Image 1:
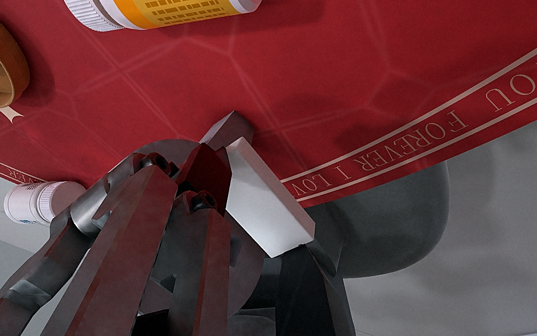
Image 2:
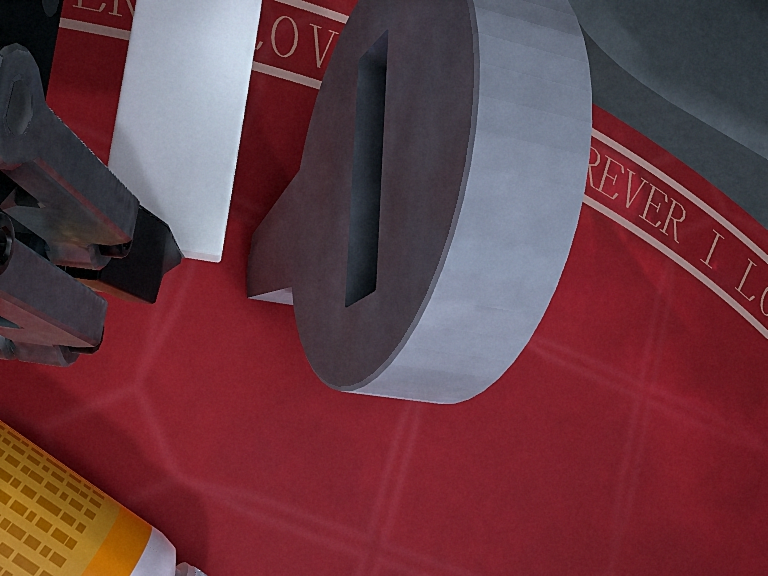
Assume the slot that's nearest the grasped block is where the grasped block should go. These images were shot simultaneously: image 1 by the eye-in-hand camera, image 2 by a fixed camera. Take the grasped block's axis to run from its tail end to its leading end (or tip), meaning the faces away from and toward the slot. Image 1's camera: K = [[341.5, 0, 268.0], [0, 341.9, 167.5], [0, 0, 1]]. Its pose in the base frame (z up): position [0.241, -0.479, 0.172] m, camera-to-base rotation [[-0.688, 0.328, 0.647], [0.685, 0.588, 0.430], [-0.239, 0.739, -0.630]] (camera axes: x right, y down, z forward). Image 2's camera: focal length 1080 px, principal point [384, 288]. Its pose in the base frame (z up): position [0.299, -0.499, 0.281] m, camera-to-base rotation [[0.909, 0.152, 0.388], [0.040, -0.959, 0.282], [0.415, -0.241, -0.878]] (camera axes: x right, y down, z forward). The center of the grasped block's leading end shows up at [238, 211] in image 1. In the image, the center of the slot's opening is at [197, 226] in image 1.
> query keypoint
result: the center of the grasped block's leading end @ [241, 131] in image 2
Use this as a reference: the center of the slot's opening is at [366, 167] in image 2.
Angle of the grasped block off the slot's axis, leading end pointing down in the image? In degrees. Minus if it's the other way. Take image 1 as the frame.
6
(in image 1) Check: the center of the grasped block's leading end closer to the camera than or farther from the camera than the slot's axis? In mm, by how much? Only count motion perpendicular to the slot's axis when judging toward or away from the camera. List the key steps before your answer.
Image 1: leading end at [238, 211], slot at [197, 226]
Image 2: leading end at [241, 131], slot at [366, 167]
Let g be the gap along the axis, d the offset away from image 1's camera, and s the offset downward in image 1
s ≈ 0.6 mm
In image 1 it looks 17.8 mm out along the axis: 0.58 g + 0.82 d = 17.8
In image 2 it looks 24.7 mm out along the axis: 0.94 g + 0.34 d - 0.1 s = 24.7
Solving: g = 24.8 mm, d = 4.1 mm
Answer: Farther, 4.1 mm
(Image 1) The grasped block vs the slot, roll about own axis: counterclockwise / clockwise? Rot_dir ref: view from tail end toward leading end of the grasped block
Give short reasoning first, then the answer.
Across its leading end, its midline runs from [198, 168] to [273, 250]
Matched to the slot, that would run from [195, 175] to [274, 242]
So it's rolled about 11° clockwise
Answer: Clockwise
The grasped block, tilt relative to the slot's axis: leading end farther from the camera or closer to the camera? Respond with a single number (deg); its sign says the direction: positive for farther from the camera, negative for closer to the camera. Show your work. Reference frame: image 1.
If it were straight, the grasped block would be seen about 42° from end-on
It's seen about 56° from end-on
Its tail end leans 56 - 42 = 14° farther from the camera, so its leading end points closer to the camera
Answer: -14
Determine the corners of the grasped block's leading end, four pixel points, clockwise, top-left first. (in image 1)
[203, 162], [275, 241], [271, 259], [193, 176]
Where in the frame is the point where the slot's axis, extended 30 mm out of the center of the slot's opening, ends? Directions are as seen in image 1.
[238, 210]
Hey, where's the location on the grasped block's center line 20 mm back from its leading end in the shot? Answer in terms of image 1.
[274, 191]
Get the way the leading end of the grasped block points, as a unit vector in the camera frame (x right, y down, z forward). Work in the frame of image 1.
[-0.77, 0.46, 0.44]
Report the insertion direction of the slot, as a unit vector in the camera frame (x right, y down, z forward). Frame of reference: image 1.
[-0.69, 0.33, 0.65]
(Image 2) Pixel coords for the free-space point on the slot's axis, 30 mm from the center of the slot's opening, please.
[218, 136]
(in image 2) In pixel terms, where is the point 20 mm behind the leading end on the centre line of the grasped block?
[134, 112]
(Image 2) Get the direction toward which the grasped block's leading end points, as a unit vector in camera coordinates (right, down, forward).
[0.98, 0.16, 0.14]
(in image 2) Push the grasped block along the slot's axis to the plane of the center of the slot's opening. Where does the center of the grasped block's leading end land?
[361, 157]
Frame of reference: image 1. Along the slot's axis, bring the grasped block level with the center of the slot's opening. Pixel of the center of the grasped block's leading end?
[204, 224]
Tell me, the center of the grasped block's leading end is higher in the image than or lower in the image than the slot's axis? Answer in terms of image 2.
Higher
